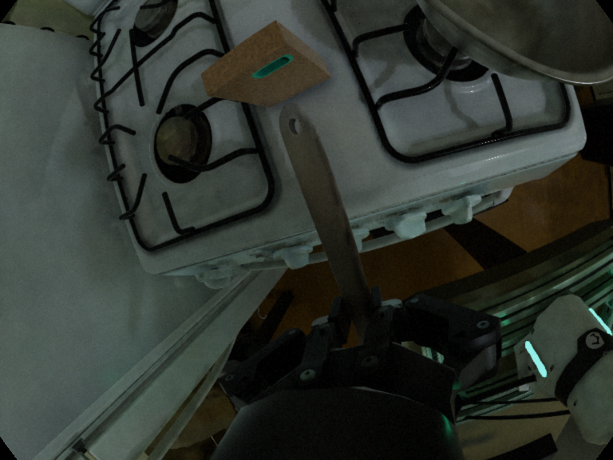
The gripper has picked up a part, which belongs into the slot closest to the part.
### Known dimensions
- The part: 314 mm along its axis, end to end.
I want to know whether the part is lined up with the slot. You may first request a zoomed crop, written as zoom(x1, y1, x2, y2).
zoom(200, 0, 450, 250)
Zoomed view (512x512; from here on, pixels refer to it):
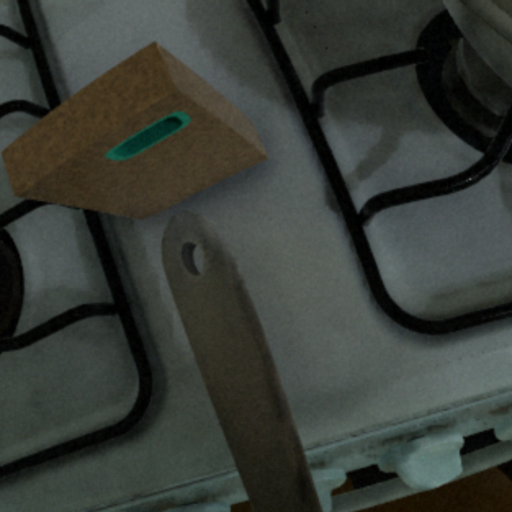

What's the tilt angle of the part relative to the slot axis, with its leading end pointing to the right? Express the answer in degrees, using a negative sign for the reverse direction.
0

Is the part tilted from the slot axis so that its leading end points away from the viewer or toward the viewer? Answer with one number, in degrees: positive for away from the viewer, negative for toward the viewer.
1

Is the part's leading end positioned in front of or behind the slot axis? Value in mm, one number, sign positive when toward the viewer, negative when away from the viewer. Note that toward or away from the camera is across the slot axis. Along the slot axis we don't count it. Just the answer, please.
-5

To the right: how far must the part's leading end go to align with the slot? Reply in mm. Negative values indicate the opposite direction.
0

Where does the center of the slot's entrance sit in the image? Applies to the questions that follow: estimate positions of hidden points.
[148, 137]

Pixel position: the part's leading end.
[181, 215]

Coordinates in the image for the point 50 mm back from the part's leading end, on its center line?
[233, 358]

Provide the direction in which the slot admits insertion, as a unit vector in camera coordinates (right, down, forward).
[-0.34, -0.93, -0.16]

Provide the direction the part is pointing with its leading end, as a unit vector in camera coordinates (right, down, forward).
[-0.33, -0.93, -0.14]

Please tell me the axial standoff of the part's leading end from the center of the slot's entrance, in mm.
29 mm

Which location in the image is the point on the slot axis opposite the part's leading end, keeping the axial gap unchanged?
[177, 211]

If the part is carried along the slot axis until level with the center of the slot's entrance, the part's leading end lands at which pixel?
[152, 142]
